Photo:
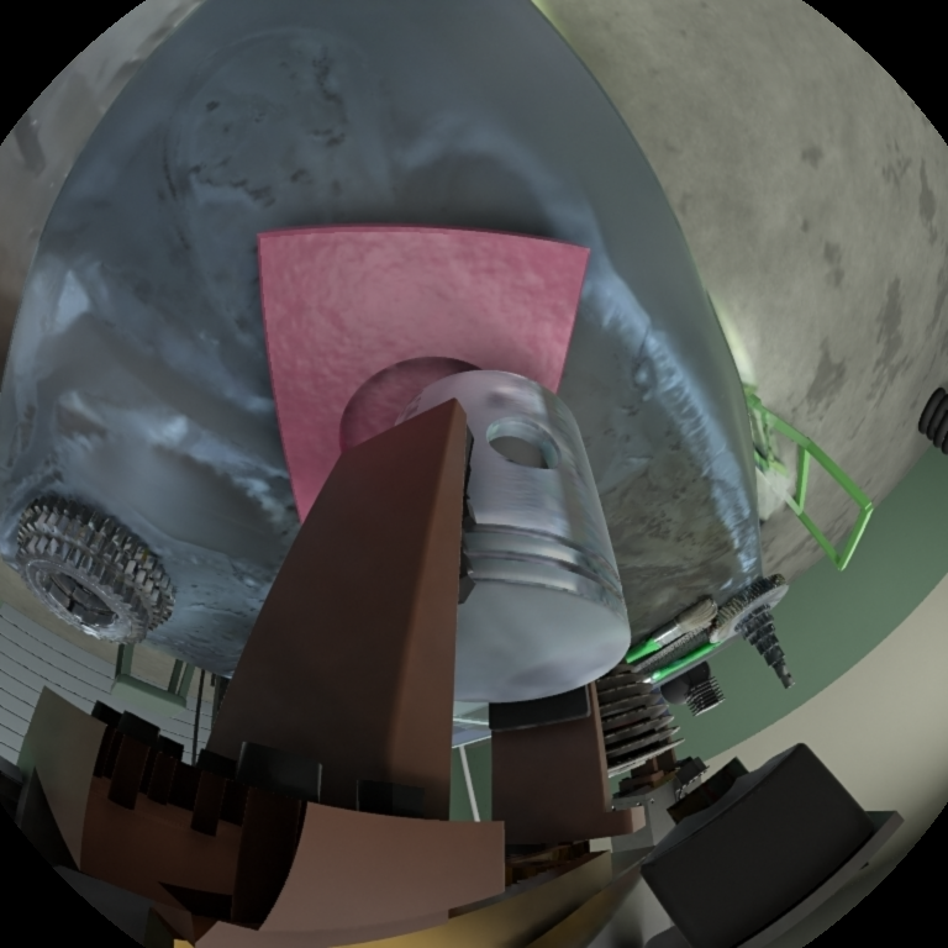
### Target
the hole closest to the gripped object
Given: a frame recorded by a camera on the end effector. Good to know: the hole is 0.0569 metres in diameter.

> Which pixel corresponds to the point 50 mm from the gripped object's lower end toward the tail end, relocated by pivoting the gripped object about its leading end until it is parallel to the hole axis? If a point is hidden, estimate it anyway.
(537, 605)
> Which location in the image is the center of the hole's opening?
(429, 439)
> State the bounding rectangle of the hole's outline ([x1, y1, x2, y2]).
[339, 356, 515, 504]
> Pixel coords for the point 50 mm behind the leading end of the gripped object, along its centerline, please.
(482, 609)
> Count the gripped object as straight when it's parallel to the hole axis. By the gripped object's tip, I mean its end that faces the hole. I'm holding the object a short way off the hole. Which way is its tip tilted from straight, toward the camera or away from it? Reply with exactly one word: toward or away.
away
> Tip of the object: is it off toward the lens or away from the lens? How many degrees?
Away from the lens, 3°
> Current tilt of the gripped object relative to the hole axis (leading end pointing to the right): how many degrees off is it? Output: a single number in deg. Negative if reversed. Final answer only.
13
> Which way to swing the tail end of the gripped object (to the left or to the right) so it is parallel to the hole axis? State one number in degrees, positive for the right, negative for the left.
13
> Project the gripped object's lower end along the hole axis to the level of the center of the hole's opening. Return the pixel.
(476, 431)
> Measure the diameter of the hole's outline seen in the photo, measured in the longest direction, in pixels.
179 px
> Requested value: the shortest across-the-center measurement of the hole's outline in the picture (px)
146 px
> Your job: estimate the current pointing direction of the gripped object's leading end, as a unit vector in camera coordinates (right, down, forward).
[0.04, -0.65, 0.76]
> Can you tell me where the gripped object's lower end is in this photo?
(486, 457)
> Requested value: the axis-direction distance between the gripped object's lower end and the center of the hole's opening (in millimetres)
13.9 mm
